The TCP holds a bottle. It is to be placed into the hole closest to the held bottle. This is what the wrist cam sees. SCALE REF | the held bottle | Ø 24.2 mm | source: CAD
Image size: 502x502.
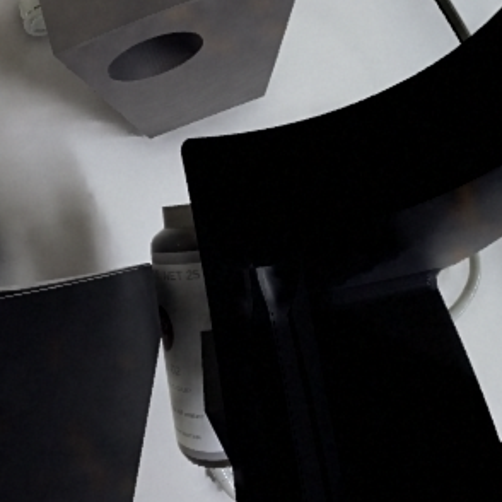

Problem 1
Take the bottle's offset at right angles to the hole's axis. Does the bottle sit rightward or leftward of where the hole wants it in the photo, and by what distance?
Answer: Leftward, 3.8 mm

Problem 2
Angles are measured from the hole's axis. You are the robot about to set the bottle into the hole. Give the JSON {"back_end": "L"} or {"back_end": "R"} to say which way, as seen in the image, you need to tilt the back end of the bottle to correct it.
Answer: {"back_end": "R"}

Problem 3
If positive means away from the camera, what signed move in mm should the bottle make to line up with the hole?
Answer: -8.8 mm

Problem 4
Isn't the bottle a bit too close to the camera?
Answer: No

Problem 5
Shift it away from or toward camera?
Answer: Toward
